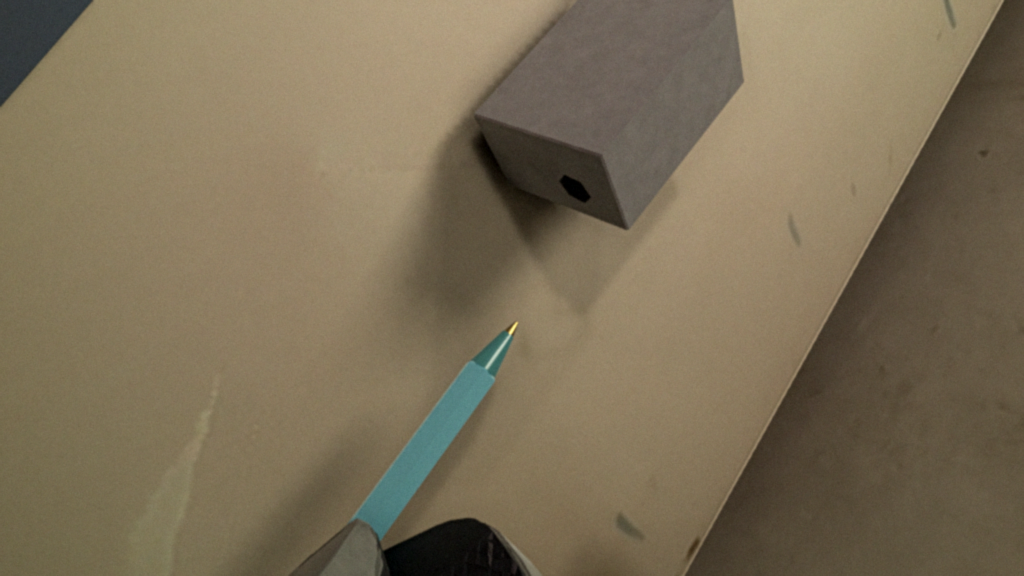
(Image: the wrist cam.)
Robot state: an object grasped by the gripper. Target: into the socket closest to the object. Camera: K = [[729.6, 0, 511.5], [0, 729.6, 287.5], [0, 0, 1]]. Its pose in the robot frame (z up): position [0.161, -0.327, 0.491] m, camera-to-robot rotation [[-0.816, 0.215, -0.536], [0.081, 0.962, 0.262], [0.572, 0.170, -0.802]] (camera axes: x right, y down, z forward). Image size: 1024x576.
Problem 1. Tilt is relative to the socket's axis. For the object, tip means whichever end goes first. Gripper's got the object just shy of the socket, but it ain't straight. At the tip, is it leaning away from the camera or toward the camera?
Away
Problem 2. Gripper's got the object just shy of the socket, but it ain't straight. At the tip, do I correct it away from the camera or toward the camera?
Toward
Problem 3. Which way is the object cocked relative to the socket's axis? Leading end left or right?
Left
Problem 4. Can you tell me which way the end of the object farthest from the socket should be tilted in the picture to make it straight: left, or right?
Left
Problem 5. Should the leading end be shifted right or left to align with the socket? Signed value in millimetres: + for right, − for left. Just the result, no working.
-8.8
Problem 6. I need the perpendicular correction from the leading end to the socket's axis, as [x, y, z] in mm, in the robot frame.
[5.7, -7.7, -1.6]
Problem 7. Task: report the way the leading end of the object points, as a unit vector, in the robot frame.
[-0.80, -0.59, -0.08]
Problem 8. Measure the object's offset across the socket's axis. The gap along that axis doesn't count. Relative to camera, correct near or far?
Near
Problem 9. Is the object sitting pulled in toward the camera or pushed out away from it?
Pushed out away from the camera, 4.0 mm.
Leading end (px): (516, 322)
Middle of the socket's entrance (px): (574, 189)
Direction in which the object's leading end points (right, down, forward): [0.56, -0.75, 0.34]
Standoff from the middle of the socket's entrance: 32.4 mm
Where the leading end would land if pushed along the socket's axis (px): (599, 218)
